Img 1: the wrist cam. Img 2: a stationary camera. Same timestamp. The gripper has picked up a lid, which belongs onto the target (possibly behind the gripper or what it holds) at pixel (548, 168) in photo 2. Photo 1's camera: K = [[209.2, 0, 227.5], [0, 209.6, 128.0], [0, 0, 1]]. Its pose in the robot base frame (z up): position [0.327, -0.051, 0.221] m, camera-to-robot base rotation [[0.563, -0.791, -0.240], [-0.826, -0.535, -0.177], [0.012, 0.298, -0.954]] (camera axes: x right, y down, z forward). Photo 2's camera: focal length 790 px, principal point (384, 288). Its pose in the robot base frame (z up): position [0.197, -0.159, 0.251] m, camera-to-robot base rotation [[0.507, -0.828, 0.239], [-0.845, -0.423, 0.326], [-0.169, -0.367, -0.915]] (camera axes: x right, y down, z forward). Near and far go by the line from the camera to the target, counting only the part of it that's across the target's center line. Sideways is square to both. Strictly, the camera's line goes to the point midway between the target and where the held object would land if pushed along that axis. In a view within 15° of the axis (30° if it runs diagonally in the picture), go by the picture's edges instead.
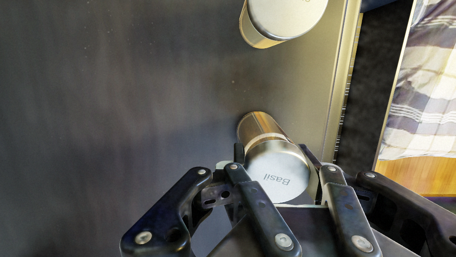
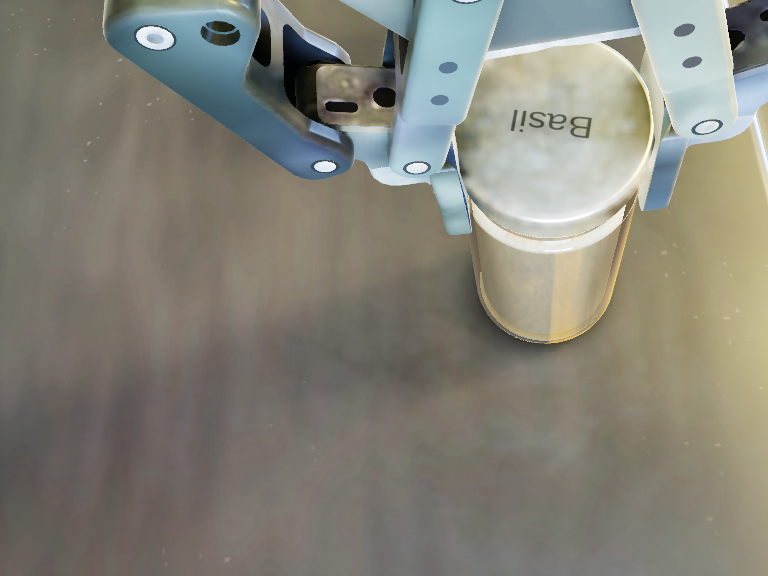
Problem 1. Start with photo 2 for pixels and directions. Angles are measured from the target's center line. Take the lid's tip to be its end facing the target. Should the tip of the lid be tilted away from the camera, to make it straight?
No
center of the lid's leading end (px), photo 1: (273, 166)
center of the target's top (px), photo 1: (270, 161)
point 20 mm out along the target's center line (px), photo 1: (276, 174)
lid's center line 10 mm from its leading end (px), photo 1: (275, 175)
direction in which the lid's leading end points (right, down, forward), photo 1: [0.03, -0.46, 0.89]
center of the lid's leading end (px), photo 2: (550, 147)
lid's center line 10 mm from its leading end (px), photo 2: (550, 131)
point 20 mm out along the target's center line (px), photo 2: (550, 122)
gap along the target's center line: 8.8 mm
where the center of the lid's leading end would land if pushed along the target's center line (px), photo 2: (549, 166)
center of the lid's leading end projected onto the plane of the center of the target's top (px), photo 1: (270, 160)
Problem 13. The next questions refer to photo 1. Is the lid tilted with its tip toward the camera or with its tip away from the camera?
It's tilted 8° with its tip toward the camera.
